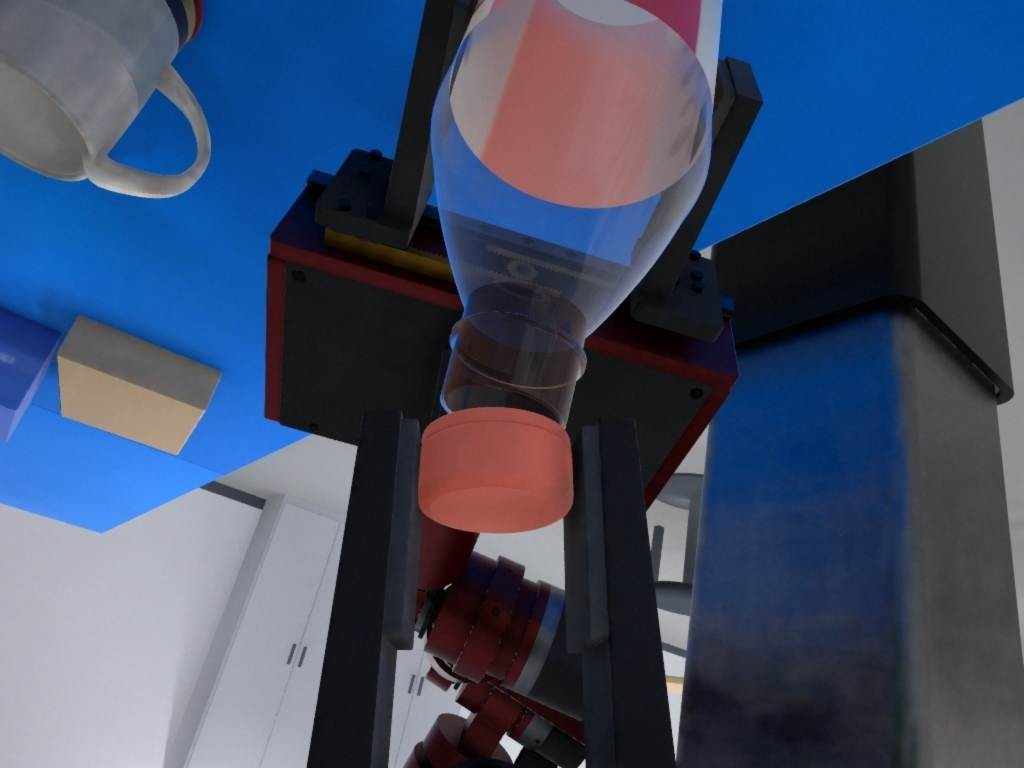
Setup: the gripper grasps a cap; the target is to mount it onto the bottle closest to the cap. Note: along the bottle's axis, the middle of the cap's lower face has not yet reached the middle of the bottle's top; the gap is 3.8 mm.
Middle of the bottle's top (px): (502, 414)
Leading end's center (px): (496, 440)
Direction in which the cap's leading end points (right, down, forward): [0.01, -0.86, 0.51]
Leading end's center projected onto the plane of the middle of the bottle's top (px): (500, 423)

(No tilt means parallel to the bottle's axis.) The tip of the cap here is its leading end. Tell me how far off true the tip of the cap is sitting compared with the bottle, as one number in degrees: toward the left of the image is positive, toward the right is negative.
11.0°

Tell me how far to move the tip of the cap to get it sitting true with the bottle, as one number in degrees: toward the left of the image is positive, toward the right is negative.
-11.0°

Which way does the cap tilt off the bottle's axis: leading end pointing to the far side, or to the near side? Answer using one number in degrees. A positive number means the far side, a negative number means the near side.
5.9

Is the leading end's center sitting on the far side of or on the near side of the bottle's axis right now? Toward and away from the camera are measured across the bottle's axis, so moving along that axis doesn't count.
Far side

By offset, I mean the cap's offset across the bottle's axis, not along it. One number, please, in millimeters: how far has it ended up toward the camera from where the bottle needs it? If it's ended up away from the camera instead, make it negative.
-4.8 mm
